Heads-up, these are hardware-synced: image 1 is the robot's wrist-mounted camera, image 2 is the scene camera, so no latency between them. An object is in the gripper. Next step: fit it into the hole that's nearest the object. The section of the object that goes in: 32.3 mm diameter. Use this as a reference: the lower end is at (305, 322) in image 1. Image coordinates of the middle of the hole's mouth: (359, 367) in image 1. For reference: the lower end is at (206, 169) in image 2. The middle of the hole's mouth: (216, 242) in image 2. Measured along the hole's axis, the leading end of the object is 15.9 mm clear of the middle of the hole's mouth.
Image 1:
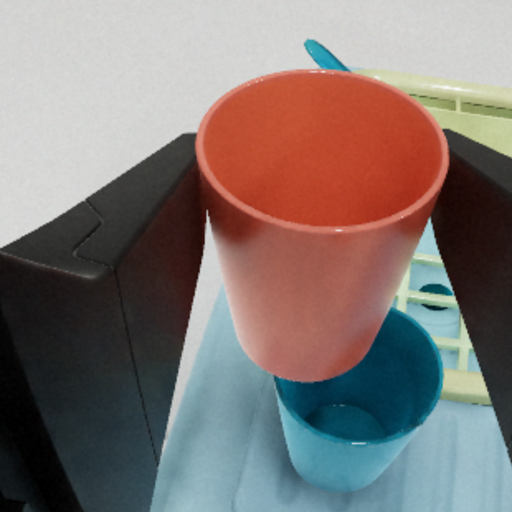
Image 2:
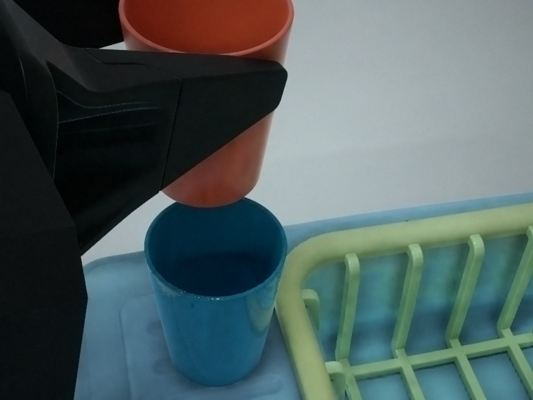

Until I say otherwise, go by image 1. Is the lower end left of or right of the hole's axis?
left
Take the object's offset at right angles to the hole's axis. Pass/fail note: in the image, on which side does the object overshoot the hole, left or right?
Left
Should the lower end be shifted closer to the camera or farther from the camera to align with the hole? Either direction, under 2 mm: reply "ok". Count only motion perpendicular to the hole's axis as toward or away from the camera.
ok
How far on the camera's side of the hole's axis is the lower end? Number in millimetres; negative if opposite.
-1
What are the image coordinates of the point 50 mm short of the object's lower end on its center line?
(322, 151)
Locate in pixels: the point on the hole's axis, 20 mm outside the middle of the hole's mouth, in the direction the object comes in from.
(369, 323)
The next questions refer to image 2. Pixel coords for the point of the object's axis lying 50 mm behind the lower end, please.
(207, 16)
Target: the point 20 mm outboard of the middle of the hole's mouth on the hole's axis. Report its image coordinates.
(215, 192)
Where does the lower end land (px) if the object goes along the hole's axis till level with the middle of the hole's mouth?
(206, 208)
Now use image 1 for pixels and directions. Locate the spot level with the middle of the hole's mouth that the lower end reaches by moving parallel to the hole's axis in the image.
(302, 358)
